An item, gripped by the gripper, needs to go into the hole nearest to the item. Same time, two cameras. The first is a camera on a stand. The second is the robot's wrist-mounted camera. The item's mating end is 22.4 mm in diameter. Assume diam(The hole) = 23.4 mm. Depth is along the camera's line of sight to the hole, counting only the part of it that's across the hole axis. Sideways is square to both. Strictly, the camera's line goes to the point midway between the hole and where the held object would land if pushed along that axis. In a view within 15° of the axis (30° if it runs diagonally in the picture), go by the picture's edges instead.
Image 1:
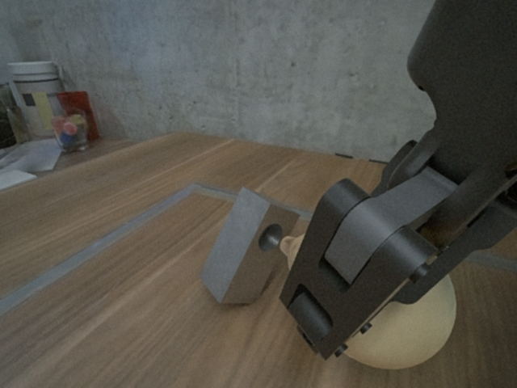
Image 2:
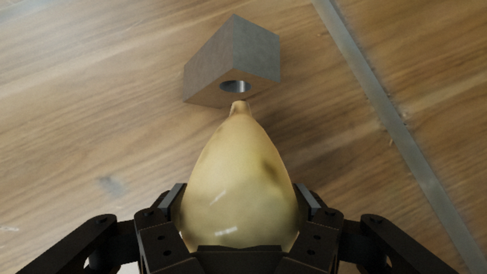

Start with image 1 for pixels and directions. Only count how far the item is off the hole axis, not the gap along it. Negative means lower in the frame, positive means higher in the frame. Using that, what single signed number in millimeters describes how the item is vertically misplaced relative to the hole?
+3.0 mm
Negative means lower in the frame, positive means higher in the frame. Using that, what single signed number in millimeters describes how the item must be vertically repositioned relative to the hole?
-3.0 mm
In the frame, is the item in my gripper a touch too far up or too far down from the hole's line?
up
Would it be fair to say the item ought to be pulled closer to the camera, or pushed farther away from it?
pulled
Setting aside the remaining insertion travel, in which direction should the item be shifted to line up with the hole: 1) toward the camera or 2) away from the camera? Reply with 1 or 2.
1
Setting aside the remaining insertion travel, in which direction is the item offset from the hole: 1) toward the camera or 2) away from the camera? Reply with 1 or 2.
2
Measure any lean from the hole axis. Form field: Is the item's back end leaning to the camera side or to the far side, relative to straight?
The back end leans 7° to the camera side.
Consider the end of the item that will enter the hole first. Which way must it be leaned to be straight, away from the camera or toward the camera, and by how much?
Toward the camera, 7°
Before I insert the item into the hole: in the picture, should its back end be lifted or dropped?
Dropped
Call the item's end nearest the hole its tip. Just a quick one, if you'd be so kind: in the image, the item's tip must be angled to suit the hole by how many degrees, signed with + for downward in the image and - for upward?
-6°
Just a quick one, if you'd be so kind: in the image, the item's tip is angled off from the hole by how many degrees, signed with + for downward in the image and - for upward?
+6°
